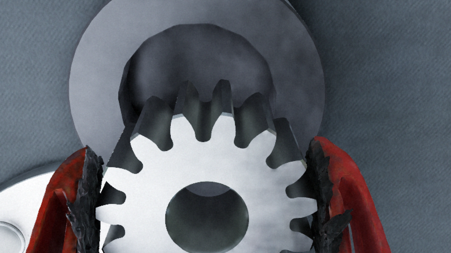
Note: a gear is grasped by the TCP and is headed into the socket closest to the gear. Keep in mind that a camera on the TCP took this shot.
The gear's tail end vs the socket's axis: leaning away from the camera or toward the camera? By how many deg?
Toward, 3 deg
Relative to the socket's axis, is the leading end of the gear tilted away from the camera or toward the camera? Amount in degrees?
Away, 3 deg
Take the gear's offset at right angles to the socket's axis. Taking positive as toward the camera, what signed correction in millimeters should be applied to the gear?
+6.3 mm
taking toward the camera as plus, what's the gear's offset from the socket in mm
-6.3 mm
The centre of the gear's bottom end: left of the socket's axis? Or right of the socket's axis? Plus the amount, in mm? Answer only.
Right, 3.8 mm
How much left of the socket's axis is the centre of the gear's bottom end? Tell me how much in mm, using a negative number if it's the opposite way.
-3.8
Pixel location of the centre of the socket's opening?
(197, 100)
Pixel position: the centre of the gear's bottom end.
(208, 166)
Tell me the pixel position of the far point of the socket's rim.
(193, 171)
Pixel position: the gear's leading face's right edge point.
(299, 171)
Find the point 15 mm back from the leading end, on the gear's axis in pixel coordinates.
(207, 195)
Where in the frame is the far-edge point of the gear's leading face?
(203, 246)
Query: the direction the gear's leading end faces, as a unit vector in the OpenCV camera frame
[-0.02, -0.29, 0.96]
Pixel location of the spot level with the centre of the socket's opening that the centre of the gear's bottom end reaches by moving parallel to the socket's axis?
(210, 122)
